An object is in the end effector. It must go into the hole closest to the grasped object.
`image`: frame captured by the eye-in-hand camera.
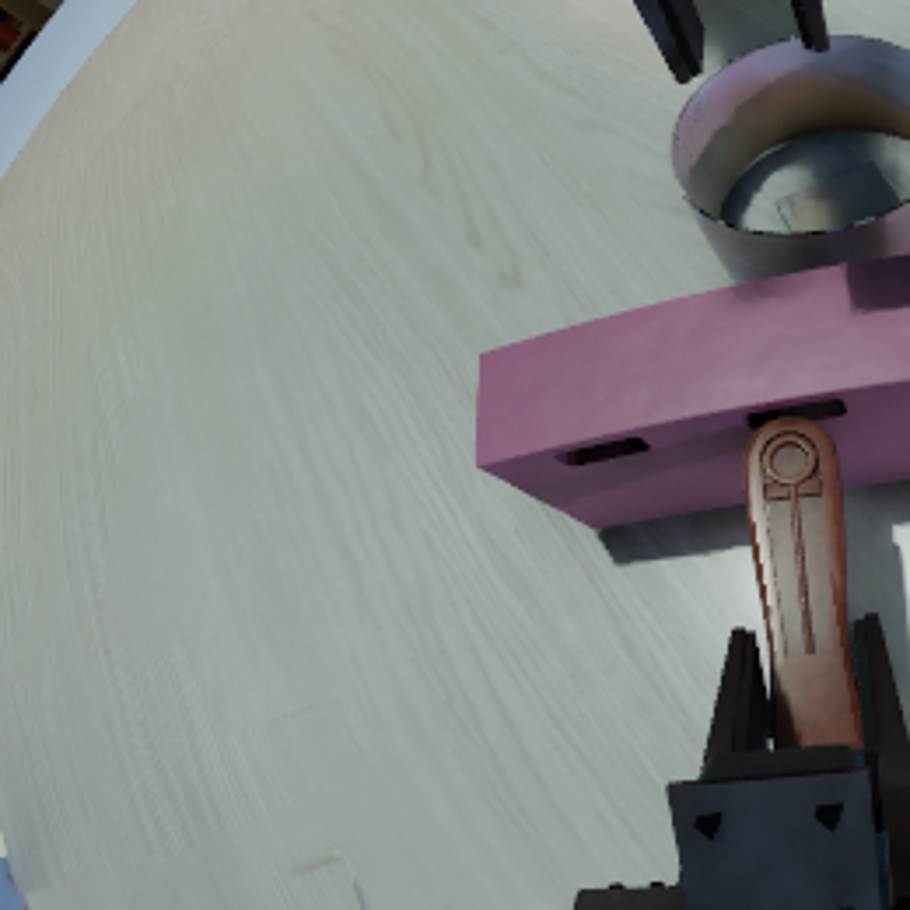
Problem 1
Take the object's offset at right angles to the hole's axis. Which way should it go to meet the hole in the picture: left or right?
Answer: Right
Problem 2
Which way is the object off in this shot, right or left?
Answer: It's off to the left.
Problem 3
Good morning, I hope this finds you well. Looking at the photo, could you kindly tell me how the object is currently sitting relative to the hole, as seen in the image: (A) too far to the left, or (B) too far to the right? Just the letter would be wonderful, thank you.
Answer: A
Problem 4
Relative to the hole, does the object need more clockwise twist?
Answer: No.
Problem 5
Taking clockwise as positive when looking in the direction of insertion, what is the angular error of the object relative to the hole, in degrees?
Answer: 7°
